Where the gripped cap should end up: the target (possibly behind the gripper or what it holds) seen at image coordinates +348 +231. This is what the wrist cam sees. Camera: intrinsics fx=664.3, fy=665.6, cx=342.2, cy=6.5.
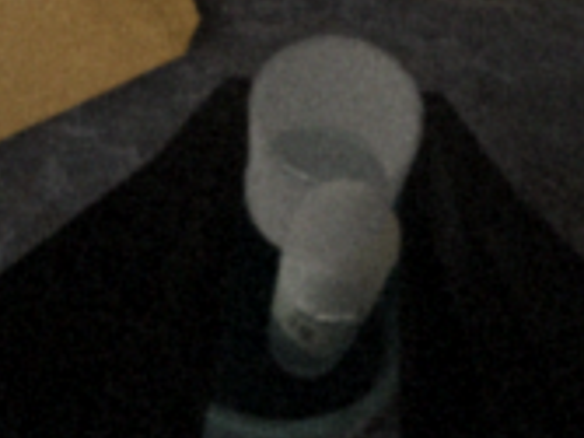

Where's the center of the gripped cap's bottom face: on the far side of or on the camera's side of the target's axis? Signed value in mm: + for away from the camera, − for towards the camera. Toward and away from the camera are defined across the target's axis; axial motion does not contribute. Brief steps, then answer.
Bottom at [319, 186], target at [348, 231]
Gap along the axis ≈ 24.1 mm
Pushed straight on, it lands at [306, 236]
Its miss has a component of 18.8 px towards the camera
Scale that way ≈ 4.85 px/mm
Offset = 18.8 / 4.85 = 3.9 mm
Final answer: -3.9
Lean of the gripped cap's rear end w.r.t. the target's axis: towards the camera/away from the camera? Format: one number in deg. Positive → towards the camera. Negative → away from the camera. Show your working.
If it were straight, the gripped cap would be seen about 25° from end-on
It's seen about 24° from end-on
Its rear end leans 25 - 24 = 1° towards the camera, so its bottom points away from the camera
Final answer: 1
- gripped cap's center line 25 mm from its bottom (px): [336, 114]
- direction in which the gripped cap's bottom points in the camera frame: [-0.12, 0.62, 0.77]
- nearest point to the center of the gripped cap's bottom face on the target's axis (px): [367, 181]
